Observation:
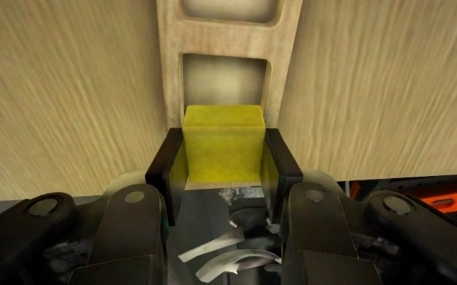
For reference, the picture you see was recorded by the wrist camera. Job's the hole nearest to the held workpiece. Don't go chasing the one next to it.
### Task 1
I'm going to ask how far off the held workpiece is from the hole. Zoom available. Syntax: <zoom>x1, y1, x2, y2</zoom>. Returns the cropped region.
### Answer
<zoom>110, 20, 330, 240</zoom>
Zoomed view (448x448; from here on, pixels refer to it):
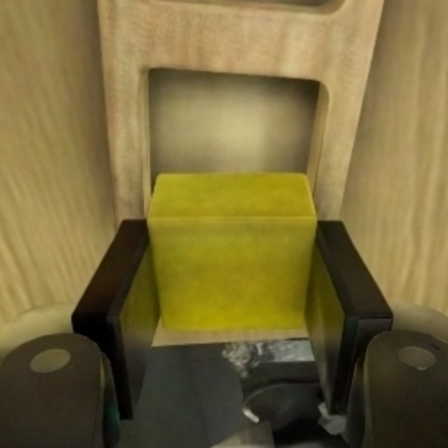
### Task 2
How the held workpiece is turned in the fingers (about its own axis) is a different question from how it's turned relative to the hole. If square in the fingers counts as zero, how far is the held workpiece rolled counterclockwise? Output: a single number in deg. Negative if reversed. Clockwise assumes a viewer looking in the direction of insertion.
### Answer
1
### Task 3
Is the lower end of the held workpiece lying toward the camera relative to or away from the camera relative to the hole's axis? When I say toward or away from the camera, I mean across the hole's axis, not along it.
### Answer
Away
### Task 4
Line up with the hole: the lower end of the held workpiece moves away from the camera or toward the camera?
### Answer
Toward
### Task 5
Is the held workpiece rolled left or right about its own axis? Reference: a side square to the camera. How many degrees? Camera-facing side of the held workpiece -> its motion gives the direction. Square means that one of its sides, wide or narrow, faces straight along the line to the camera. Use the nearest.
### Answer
0°
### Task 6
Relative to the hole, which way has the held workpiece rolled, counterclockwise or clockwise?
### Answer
Counterclockwise
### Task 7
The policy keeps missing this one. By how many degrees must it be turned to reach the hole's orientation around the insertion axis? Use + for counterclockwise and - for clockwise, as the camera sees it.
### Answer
-4°
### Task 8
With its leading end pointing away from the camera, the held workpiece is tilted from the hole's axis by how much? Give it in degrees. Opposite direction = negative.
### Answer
-6
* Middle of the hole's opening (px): [231, 162]
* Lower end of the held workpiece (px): [232, 229]
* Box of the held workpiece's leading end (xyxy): [156, 170, 306, 279]
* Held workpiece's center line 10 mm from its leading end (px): [232, 258]
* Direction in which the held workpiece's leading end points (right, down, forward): [-0.02, -0.63, 0.78]
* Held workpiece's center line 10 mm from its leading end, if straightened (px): [232, 254]
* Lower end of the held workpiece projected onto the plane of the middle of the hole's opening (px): [232, 216]
